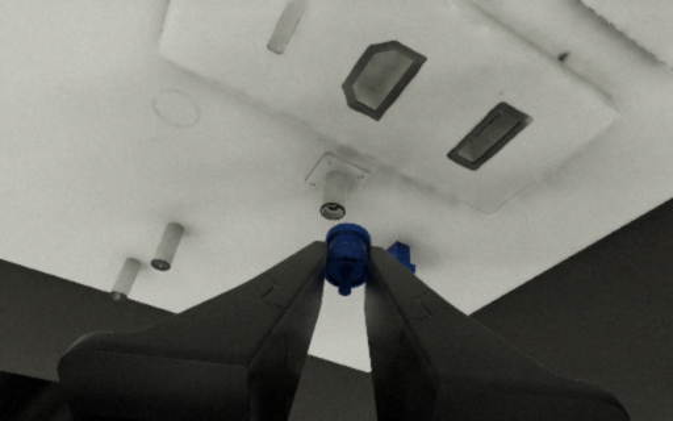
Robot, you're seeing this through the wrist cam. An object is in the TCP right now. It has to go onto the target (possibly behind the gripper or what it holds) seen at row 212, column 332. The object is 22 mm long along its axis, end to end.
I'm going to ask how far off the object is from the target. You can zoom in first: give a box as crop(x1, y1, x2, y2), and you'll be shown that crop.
crop(280, 160, 430, 310)
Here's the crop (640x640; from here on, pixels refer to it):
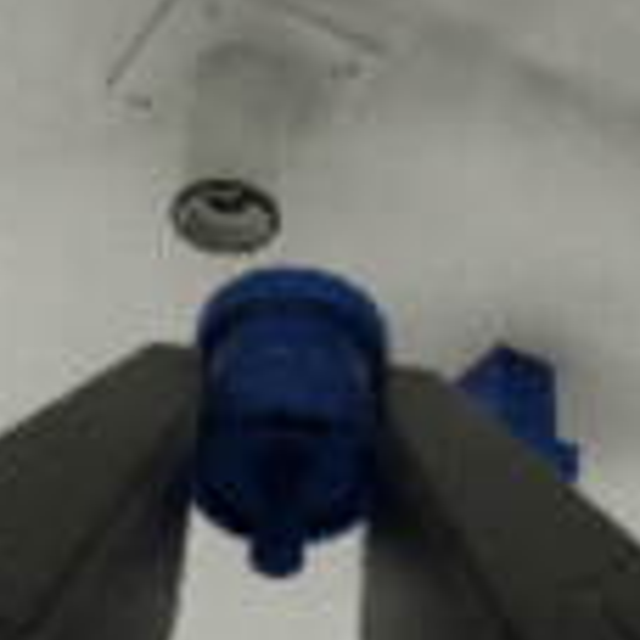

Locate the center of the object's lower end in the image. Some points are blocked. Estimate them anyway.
(292, 337)

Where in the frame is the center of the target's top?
(224, 222)

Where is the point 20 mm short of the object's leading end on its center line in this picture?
(275, 537)

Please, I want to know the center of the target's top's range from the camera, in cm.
14.9 cm

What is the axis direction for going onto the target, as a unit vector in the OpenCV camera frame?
[0.08, -0.75, 0.66]

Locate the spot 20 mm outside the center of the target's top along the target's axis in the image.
(199, 435)

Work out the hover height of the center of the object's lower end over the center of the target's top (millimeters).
10.1 mm

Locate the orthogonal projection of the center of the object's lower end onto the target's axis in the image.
(212, 325)

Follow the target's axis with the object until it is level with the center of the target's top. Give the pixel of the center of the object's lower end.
(300, 234)

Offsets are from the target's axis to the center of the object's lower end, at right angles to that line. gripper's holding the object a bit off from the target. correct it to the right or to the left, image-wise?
to the left

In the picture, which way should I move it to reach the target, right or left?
left

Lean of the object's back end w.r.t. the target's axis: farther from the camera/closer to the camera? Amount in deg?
closer, 11°

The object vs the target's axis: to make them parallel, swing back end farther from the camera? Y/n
yes
